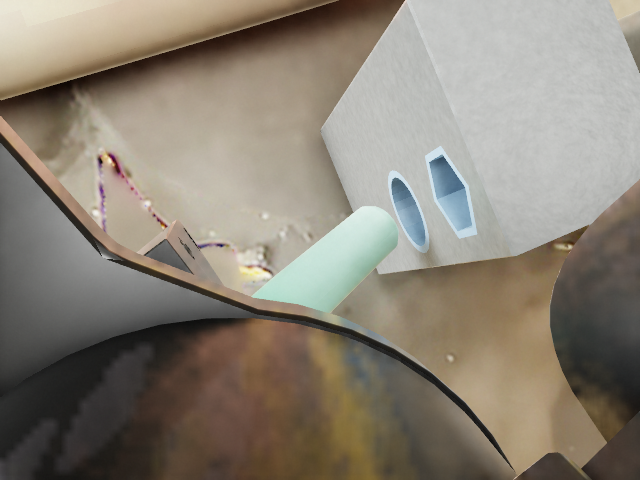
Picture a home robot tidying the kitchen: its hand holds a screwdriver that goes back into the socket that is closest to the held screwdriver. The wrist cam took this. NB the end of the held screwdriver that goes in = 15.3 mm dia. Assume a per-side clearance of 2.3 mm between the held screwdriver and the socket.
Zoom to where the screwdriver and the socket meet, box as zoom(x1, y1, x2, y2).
zoom(210, 110, 510, 410)
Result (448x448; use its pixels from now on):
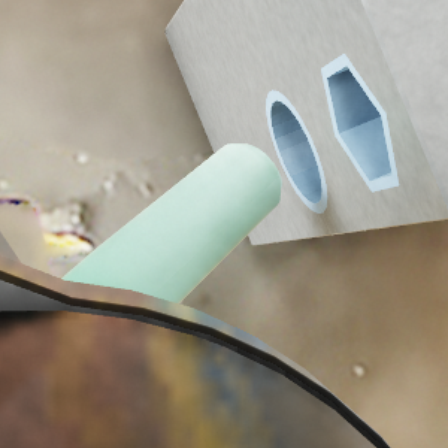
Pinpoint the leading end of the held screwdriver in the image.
[263, 164]
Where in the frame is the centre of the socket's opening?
[295, 152]
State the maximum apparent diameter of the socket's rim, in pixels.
111 px
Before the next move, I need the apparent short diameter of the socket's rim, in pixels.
31 px
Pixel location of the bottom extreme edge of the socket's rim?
[316, 203]
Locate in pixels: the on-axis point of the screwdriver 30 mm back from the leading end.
[142, 270]
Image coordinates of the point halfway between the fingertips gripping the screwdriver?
[9, 380]
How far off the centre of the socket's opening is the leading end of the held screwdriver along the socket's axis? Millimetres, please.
8 mm
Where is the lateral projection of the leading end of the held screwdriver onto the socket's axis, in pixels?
[256, 168]
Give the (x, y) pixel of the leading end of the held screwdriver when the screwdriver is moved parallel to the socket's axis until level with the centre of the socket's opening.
[303, 148]
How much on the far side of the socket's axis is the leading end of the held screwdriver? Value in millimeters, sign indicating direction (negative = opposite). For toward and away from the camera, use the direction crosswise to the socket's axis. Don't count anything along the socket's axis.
-6
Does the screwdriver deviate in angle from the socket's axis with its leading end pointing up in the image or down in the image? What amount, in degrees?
up, 17°
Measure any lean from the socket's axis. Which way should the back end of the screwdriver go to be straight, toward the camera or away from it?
Away from the camera, by 15°.
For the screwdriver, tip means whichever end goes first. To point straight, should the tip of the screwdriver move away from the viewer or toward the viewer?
toward
